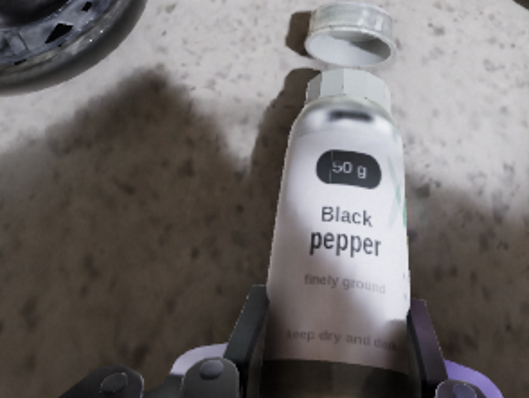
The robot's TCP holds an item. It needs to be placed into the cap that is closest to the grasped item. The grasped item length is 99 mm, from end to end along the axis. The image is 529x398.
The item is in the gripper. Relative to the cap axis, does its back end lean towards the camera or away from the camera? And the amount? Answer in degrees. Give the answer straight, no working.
Towards, 13°
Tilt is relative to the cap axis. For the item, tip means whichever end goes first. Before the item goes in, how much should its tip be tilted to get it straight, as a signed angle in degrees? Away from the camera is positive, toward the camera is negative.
-13°
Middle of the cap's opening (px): (349, 49)
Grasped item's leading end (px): (347, 93)
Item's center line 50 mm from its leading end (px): (341, 219)
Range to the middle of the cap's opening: 20.2 cm
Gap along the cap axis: 20.8 mm
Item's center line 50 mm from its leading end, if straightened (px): (339, 226)
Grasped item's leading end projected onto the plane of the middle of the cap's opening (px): (350, 49)
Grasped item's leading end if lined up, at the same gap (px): (347, 93)
